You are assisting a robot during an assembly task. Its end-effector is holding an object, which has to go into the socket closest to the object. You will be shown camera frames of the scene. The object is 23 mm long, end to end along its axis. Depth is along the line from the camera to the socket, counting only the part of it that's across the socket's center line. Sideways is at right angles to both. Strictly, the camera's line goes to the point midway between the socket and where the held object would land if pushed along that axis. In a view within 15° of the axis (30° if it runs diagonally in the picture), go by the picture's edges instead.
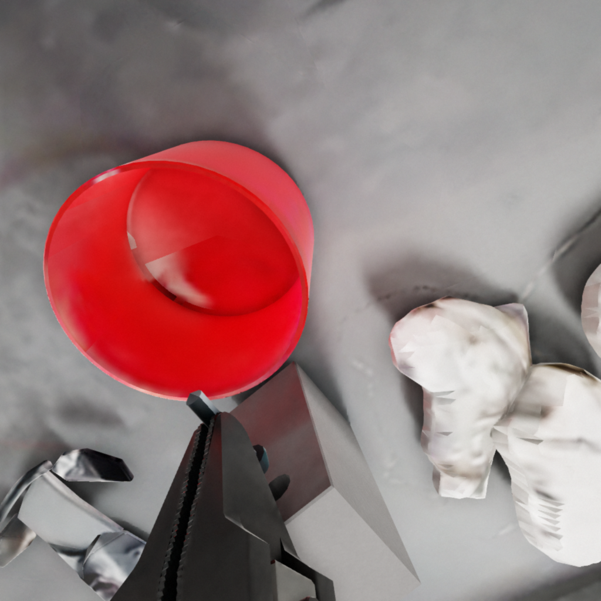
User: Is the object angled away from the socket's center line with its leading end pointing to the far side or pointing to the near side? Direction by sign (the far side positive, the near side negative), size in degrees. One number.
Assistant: +5.1

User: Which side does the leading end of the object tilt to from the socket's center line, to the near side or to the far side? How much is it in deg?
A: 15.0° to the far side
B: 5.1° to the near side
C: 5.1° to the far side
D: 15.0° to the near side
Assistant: C
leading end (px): (260, 471)
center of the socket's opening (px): (275, 489)
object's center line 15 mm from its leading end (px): (214, 420)
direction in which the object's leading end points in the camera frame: [0.58, 0.75, 0.31]
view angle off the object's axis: 61.8°
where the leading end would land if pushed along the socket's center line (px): (276, 488)
